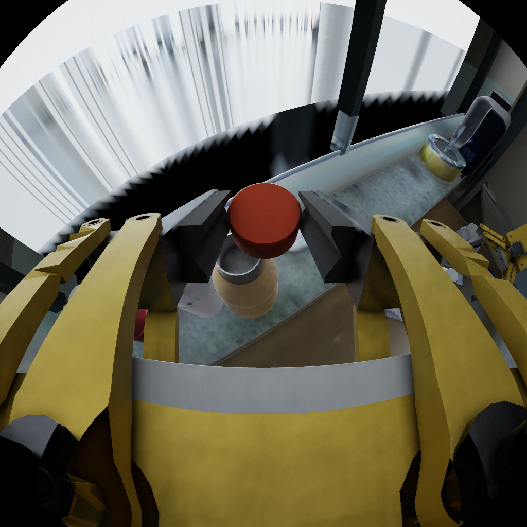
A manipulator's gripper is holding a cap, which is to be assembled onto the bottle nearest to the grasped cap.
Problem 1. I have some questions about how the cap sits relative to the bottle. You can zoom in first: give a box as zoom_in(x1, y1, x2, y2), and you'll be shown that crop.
zoom_in(200, 170, 350, 320)
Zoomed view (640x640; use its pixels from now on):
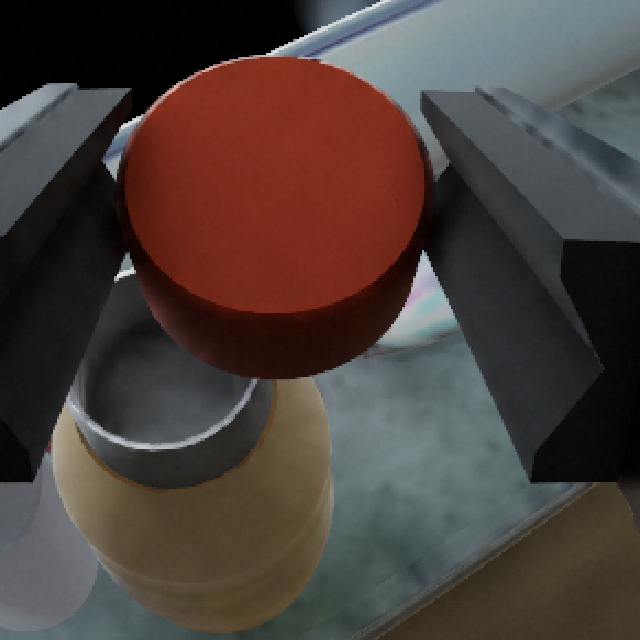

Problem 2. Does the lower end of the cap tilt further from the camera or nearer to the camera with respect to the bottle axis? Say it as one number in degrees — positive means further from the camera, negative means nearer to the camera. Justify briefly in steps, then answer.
If it were straight, the cap would be seen about 31° from end-on
It's seen about 26° from end-on
Its back end leans 31 - 26 = 5° nearer to the camera, so its lower end points further from the camera
=> 5

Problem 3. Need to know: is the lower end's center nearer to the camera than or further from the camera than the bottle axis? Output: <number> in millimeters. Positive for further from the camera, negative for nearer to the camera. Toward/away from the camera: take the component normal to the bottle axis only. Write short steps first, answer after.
Lower end at (276, 246), bottle at (160, 353)
Gap along the axis ≈ 27.8 mm
Pushed straight on, it lands at (280, 332)
Its miss has a component of 0.7 px further from the camera
Scale that way ≈ 5.37 px/mm
Offset = 0.7 / 5.37 = 0.1 mm
=> 0.1

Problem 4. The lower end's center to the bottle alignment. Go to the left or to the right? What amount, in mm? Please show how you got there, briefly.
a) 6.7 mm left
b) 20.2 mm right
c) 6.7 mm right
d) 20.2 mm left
Lower end at (276, 246), bottle at (160, 353)
Gap along the axis ≈ 27.8 mm
Pushed straight on, it lands at (280, 332)
Its miss has a component of 121.3 px to the right
Scale that way ≈ 6.0 px/mm
Offset = 121.3 / 6.0 = 20.2 mm
=> d
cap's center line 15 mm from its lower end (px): (275, 194)
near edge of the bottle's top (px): (175, 454)
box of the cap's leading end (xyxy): [136, 129, 416, 378]
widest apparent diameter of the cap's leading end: 280 px
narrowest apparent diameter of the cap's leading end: 249 px
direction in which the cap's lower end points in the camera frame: [0.02, 0.29, 0.96]
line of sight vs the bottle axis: 26°
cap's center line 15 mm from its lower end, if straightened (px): (274, 185)
